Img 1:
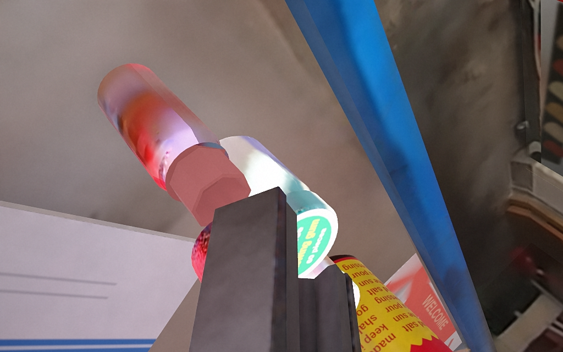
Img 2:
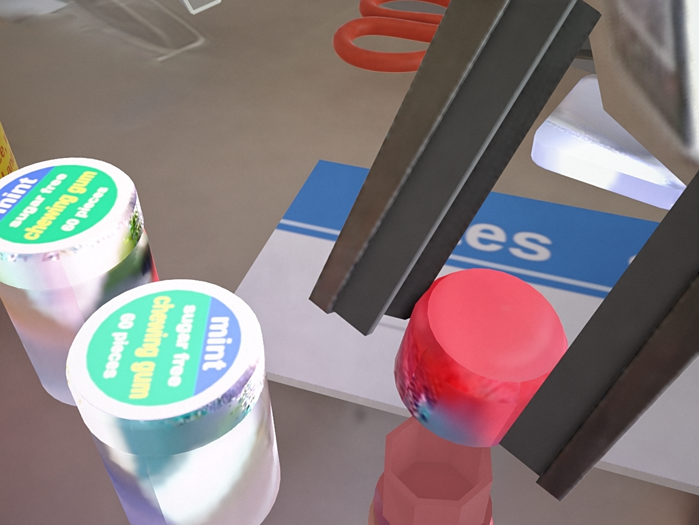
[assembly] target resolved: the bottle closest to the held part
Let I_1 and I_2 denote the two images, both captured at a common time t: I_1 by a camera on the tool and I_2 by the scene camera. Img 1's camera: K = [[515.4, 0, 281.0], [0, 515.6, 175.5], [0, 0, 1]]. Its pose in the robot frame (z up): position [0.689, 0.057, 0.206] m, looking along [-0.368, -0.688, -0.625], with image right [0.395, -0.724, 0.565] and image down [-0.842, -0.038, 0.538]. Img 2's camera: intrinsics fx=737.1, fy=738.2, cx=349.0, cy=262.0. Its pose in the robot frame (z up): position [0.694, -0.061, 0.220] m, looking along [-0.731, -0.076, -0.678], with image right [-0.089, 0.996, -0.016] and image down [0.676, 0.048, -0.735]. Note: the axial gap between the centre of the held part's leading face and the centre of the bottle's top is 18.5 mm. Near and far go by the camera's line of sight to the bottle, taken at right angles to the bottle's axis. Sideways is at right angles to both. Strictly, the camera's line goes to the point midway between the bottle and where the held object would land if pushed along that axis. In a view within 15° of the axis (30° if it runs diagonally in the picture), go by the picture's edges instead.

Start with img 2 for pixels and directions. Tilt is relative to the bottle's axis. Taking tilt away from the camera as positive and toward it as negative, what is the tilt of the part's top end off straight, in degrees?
-3°

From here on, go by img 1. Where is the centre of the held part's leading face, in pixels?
x=233, y=247

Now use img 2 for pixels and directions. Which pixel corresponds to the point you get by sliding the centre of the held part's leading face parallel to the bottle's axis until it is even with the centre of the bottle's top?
x=457, y=435

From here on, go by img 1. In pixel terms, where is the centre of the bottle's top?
x=222, y=200

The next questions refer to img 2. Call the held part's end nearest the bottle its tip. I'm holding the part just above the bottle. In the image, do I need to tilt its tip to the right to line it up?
Yes

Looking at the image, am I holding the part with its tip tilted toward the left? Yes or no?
Yes

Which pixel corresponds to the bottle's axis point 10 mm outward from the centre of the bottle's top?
x=441, y=429

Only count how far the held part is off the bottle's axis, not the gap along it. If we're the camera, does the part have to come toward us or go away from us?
toward us

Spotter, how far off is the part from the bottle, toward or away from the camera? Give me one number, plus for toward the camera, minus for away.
-6.2 mm

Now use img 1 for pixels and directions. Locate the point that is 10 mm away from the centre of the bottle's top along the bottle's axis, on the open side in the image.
x=236, y=217

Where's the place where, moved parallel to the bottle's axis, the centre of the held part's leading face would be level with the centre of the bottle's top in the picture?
x=206, y=214

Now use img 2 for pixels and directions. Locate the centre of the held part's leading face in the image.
x=465, y=380

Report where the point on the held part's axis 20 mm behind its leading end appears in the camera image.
x=497, y=319

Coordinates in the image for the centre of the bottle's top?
x=437, y=457
